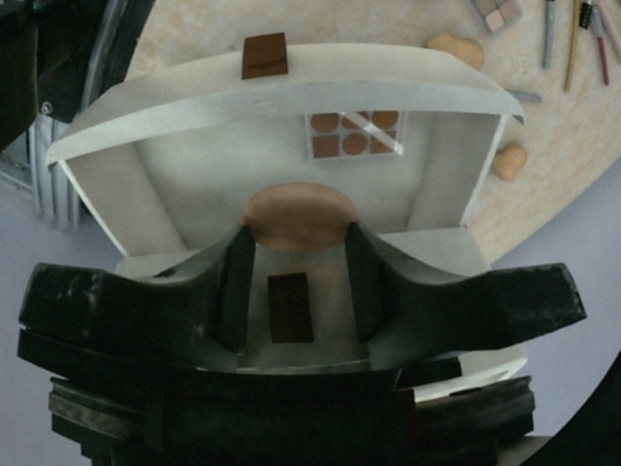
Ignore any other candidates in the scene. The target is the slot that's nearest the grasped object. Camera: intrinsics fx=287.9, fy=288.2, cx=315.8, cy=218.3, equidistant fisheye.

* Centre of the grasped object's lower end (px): (299, 214)
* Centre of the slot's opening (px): (279, 192)
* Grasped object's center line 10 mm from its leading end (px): (299, 232)
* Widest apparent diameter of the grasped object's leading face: 112 px
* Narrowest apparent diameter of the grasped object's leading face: 60 px
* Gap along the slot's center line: 0.0106 m
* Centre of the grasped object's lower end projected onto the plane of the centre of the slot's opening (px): (298, 200)
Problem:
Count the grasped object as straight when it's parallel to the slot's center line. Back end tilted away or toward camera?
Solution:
away
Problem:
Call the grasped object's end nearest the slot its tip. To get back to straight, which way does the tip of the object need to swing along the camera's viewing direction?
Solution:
Away from the camera
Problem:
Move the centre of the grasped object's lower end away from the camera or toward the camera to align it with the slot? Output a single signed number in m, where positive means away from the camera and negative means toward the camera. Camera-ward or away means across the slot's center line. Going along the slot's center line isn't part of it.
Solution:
-0.0065
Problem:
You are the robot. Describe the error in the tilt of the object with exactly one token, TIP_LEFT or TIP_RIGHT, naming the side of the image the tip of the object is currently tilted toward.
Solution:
TIP_RIGHT
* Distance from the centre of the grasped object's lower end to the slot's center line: 0.0118 m
